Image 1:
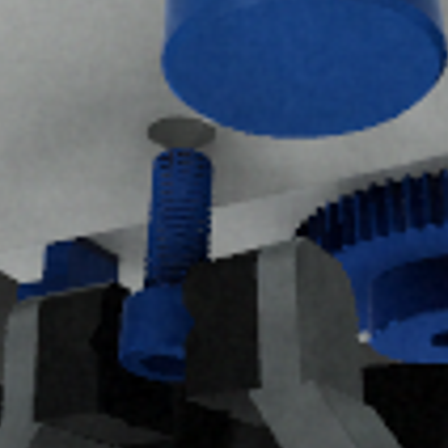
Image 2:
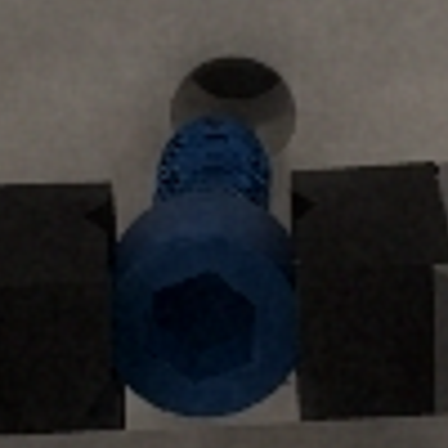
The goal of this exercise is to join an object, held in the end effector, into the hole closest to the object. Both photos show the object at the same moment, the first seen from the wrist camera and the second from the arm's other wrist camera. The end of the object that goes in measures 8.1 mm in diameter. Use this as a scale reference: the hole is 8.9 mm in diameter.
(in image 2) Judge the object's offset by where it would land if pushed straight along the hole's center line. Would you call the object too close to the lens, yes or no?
No
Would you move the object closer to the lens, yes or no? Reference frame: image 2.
Yes
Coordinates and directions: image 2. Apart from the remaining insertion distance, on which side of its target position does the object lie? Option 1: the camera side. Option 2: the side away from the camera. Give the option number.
2
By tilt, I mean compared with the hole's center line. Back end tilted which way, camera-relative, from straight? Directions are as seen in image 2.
Toward the camera.
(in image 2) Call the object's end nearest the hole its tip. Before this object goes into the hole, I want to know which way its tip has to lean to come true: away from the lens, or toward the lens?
Toward the lens
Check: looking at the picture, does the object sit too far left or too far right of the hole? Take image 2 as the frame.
Too far left
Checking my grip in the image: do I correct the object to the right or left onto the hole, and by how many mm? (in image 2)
Right, 1.1 mm
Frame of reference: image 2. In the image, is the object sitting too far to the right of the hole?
No
